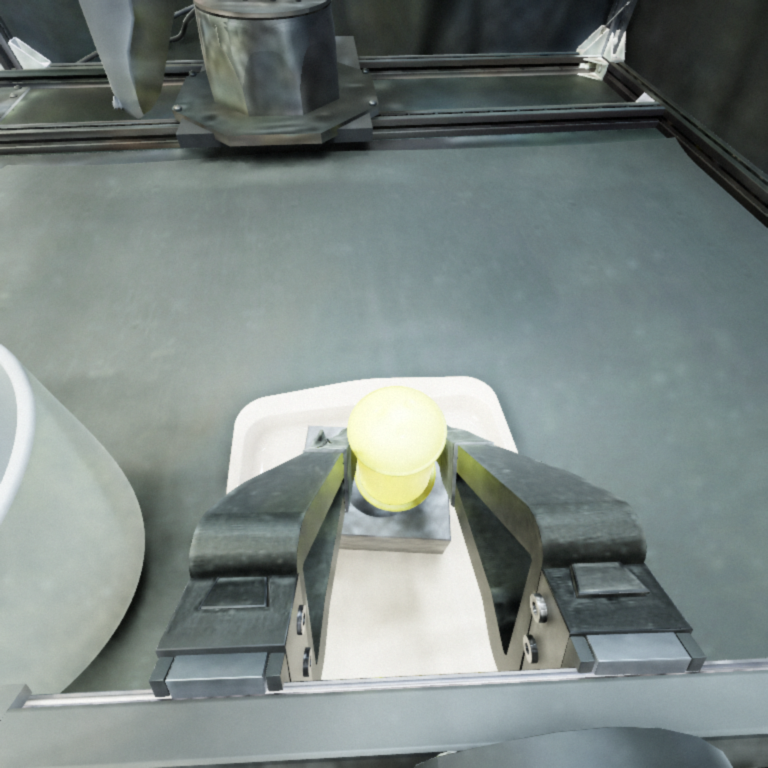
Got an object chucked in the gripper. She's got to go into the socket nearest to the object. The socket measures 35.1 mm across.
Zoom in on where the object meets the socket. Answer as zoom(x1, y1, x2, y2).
zoom(260, 340, 470, 550)
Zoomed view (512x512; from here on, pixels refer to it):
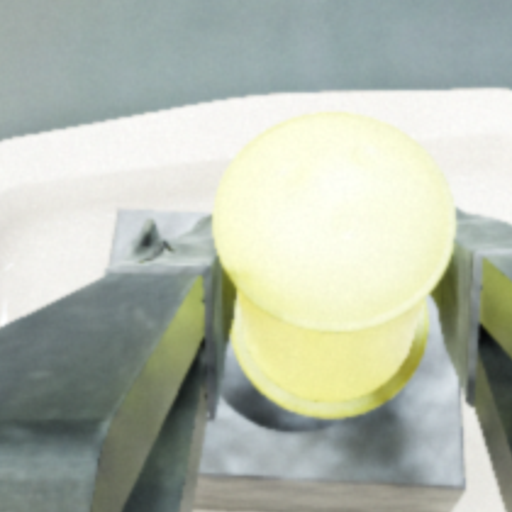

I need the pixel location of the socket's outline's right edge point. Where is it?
(390, 343)

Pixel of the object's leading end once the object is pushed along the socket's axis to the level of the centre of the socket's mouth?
(325, 348)

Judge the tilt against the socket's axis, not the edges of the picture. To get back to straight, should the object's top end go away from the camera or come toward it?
Away

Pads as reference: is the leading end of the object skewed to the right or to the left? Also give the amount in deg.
1.2° right

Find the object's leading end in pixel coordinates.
(328, 318)

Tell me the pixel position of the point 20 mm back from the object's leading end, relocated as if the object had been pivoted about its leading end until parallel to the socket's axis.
(333, 269)

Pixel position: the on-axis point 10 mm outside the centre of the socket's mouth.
(296, 316)

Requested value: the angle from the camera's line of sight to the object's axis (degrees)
19.9

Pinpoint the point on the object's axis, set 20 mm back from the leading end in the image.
(331, 273)

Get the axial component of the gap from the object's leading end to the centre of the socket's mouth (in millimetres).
14

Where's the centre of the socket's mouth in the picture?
(296, 336)

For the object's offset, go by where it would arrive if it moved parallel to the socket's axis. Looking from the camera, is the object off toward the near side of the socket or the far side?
Near side

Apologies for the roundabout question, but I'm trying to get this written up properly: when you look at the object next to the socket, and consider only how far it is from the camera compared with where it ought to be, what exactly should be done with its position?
Move it farther from the camera

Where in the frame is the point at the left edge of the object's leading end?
(230, 312)

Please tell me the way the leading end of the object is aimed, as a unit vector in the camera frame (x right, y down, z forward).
[0.00, 0.53, 0.85]
